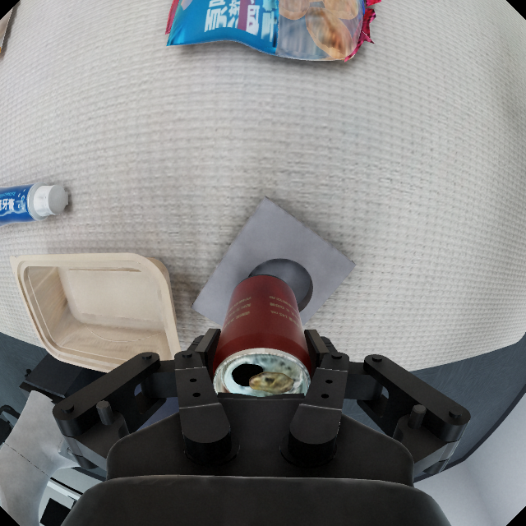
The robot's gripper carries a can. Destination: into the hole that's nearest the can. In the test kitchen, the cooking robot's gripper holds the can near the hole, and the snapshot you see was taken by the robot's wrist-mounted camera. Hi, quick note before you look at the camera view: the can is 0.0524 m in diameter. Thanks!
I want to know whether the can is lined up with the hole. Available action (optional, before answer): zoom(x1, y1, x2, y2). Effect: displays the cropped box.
zoom(170, 220, 380, 430)
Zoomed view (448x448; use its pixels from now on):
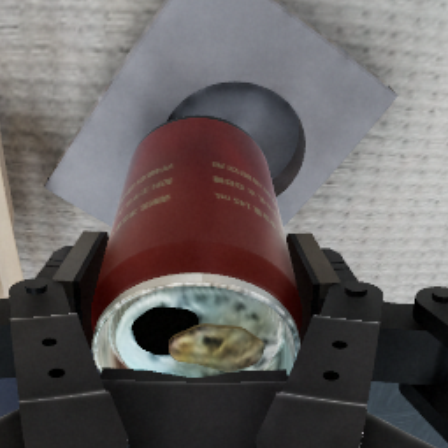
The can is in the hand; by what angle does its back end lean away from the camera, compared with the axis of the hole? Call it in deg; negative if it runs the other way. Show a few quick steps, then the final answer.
Leading end at (198, 179)
50 mm back along its center line: (197, 262)
If it were straight, that would be at (199, 266)
The difference has a component of 4.2 px towards the camera
At about 2.63 px/mm, that's 4.2 / 2.63 = 1.6 mm
Its back end leans asin(1.6 / 50) = 2° that way, so its leading end points away from the camera
=> -2
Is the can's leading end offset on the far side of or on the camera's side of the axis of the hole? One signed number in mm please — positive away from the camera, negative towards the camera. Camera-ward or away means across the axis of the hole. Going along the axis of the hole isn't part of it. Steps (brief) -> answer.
Leading end at (198, 179), hole at (233, 150)
Gap along the axis ≈ 13.7 mm
Pushed straight in, it lands at (198, 162)
Its miss has a component of 8.7 px away from the camera
Scale that way ≈ 2.25 px/mm
Offset = 8.7 / 2.25 = 3.9 mm
=> 3.9
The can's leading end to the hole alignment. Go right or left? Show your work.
Leading end at (198, 179), hole at (233, 150)
Gap along the axis ≈ 13.7 mm
Pushed straight in, it lands at (198, 162)
Its miss has a component of 36.0 px left
Scale that way ≈ 2.55 px/mm
Offset = 36.0 / 2.55 = 14.1 mm
=> right
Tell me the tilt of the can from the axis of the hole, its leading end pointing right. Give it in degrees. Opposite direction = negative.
1
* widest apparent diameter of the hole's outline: 146 px
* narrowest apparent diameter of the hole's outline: 129 px
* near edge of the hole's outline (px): (228, 81)
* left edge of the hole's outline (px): (160, 156)
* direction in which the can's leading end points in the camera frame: [0.01, -0.33, 0.94]
